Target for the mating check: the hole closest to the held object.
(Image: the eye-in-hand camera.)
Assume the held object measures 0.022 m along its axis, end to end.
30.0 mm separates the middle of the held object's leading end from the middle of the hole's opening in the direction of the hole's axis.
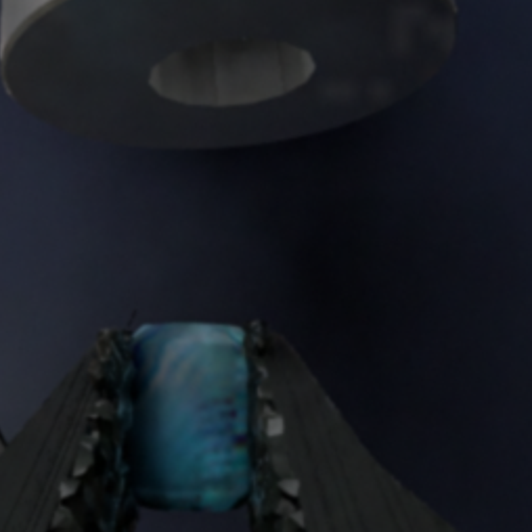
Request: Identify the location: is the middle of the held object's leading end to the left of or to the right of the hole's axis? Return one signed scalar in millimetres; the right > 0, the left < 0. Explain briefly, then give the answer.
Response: Leading end at [191, 328], hole at [232, 75]
Gap along the axis ≈ 30.0 mm
Pushed straight in, it lands at [174, 102]
Its miss has a component of 59.7 px to the left
Scale that way ≈ 7.76 px/mm
Offset = 59.7 / 7.76 = 7.7 mm
Answer: -7.7
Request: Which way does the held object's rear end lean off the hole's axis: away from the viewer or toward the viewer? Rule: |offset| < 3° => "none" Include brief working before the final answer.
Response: If it were straight, the held object would be seen about 84° from end-on
It's seen about 84° from end-on
Its rear end leans 84 - 84 = 0°
Answer: none
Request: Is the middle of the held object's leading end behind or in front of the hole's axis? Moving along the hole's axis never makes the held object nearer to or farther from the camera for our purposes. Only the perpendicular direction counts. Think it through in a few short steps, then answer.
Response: Leading end at [191, 328], hole at [232, 75]
Gap along the axis ≈ 30.0 mm
Pushed straight in, it lands at [174, 102]
Its miss has a component of 21.5 px away from the viewer
Scale that way ≈ 3.0 px/mm
Offset = 21.5 / 3.0 = 7.2 mm
Answer: behind
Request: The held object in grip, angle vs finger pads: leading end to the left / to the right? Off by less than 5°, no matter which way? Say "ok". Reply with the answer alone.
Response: ok
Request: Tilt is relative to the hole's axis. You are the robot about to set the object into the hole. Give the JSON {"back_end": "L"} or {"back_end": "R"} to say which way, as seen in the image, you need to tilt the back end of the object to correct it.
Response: {"back_end": "R"}
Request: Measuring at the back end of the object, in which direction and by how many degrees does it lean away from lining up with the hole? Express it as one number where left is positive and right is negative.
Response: +5°
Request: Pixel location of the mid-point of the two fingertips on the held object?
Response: [191, 366]
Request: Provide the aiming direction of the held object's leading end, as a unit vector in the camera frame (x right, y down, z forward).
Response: [0.01, -0.93, 0.37]
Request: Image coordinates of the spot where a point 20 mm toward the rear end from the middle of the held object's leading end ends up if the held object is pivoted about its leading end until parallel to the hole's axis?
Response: [204, 489]
